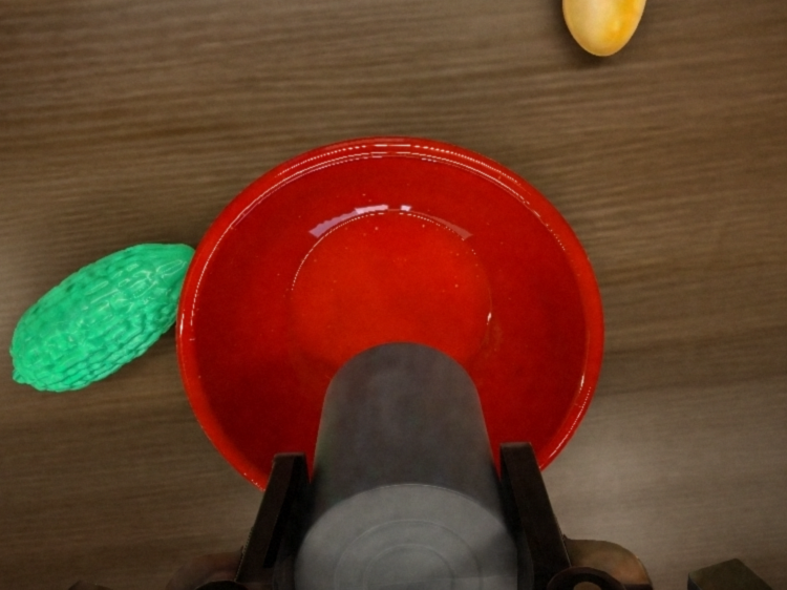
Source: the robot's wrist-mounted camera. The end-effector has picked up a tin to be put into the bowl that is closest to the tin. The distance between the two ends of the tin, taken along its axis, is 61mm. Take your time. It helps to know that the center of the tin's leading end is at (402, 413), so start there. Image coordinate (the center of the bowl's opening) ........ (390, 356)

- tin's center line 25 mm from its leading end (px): (404, 468)
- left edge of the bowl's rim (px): (191, 360)
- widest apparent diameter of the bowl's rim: 400 px
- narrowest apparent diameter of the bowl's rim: 364 px
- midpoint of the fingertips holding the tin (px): (406, 481)
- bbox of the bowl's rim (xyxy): [190, 155, 590, 520]
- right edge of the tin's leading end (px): (482, 411)
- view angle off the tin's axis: 30°
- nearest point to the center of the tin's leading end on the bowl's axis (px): (391, 460)
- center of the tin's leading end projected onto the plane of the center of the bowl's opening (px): (398, 319)
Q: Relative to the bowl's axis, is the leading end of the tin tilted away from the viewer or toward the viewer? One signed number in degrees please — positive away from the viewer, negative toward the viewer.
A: -1
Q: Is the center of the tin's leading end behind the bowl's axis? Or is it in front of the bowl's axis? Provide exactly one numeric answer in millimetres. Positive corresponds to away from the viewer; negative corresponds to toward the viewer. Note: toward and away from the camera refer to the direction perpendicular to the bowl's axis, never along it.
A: -15
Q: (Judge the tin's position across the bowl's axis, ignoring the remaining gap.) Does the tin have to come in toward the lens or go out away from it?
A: out
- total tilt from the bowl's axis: 1°
